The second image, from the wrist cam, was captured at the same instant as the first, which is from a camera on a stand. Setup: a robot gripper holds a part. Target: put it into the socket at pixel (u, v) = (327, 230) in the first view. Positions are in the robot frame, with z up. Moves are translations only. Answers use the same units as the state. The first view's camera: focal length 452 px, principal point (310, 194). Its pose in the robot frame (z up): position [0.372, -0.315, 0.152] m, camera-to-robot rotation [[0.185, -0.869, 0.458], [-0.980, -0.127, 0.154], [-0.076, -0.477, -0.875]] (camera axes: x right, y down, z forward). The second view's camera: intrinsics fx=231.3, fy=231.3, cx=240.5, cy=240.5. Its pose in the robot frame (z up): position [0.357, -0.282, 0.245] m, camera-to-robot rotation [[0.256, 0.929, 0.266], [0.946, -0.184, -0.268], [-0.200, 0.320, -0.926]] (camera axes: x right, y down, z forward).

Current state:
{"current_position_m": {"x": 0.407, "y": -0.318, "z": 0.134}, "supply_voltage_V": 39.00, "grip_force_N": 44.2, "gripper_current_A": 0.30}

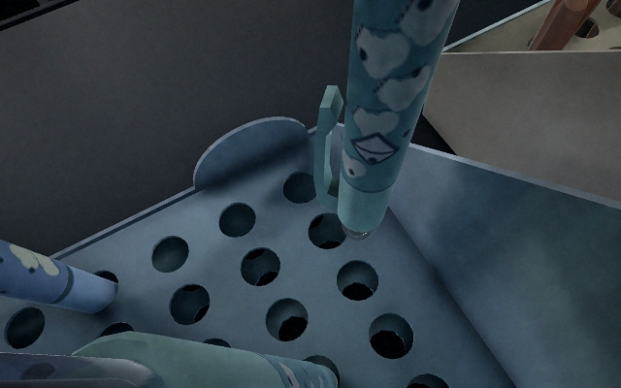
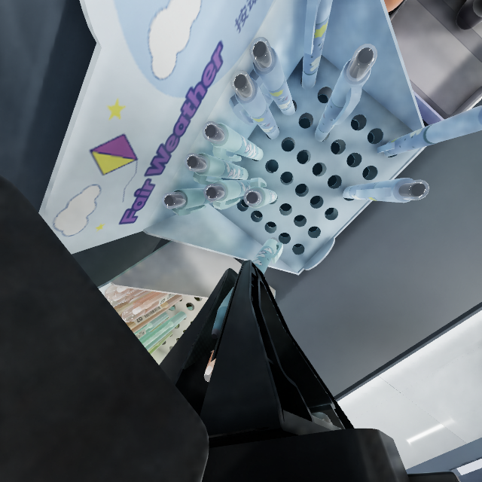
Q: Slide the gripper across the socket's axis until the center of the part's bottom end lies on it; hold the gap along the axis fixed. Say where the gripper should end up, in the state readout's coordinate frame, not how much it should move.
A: {"x": 0.410, "y": -0.309, "z": 0.134}

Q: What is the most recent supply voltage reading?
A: 39.00 V
